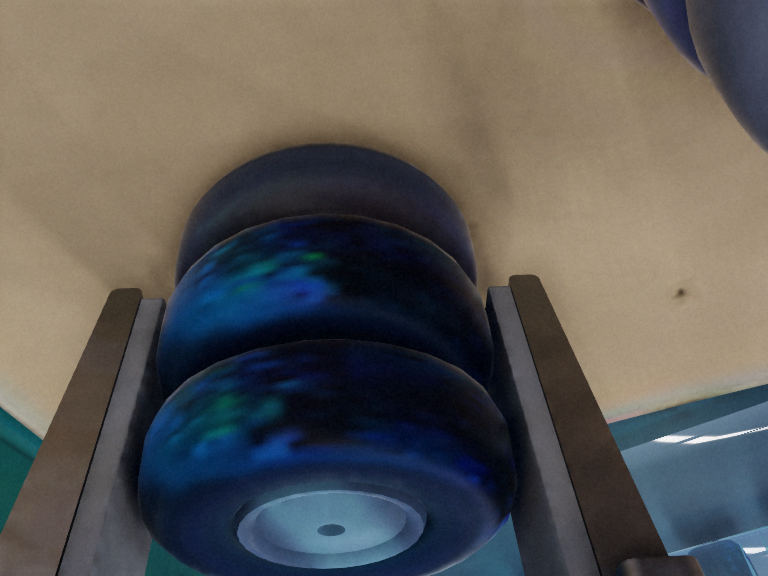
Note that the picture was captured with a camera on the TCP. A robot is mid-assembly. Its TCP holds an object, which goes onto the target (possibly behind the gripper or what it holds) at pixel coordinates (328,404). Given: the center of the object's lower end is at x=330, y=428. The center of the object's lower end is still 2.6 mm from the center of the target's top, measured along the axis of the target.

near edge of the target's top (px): x=326, y=295
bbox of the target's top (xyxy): [169, 296, 481, 484]
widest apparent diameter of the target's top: 311 px
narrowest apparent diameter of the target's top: 188 px
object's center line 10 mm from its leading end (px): x=331, y=502
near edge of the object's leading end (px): x=328, y=327
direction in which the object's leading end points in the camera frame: [-0.06, -0.75, 0.66]
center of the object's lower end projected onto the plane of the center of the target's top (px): x=330, y=411
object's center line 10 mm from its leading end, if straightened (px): x=332, y=499

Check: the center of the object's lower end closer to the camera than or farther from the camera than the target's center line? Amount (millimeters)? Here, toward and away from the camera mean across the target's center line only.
farther, 2 mm

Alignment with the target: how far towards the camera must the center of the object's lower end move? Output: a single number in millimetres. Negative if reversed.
2

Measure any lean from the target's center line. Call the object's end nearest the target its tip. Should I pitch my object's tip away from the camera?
Yes.

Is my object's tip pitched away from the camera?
No.
